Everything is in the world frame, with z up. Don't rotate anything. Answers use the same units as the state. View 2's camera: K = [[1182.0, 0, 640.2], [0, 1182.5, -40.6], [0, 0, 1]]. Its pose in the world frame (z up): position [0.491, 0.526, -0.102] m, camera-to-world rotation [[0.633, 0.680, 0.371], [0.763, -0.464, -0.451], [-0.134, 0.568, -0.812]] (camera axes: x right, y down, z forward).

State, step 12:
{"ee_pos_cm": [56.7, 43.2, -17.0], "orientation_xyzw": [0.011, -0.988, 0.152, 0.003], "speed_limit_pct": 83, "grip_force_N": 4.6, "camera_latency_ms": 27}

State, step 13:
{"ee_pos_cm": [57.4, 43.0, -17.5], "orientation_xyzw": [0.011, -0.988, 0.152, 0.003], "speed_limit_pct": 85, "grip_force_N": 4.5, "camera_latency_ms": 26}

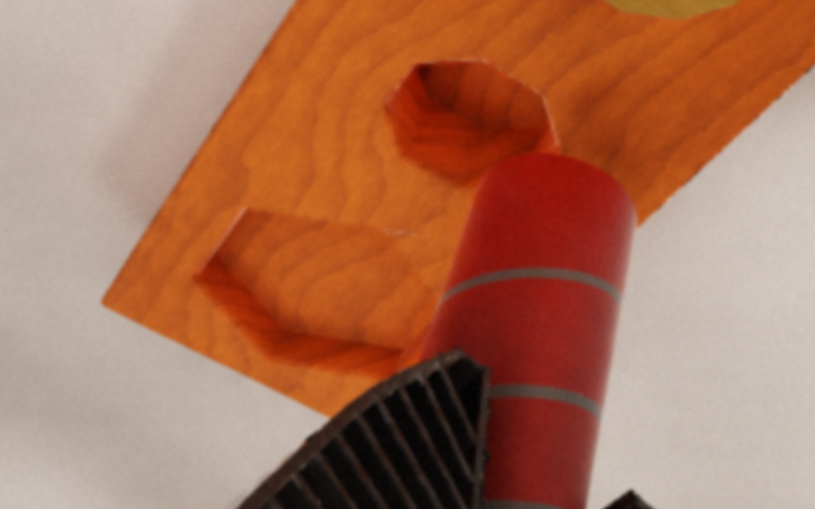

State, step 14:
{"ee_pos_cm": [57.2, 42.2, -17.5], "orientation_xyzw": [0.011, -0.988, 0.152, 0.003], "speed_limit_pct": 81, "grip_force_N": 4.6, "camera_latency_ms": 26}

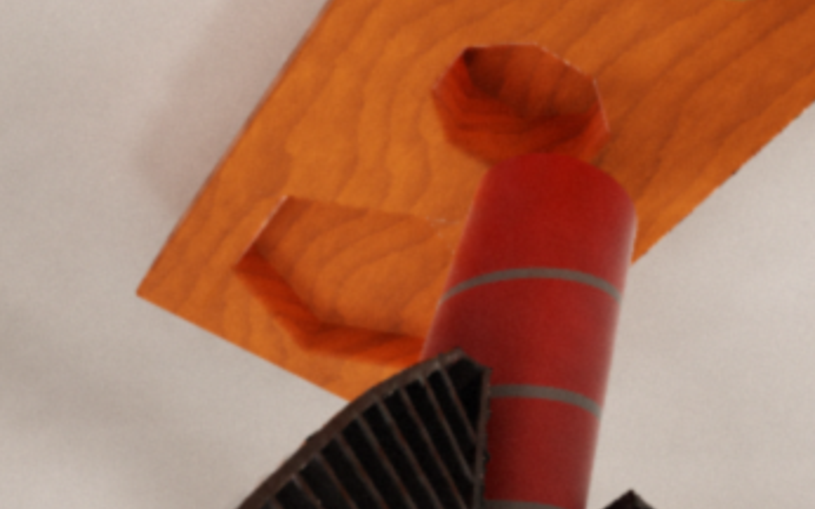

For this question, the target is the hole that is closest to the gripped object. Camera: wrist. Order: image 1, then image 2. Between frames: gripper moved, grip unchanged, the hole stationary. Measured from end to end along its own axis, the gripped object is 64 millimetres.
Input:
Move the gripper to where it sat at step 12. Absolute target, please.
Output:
[56.7, 43.2, -17.0]
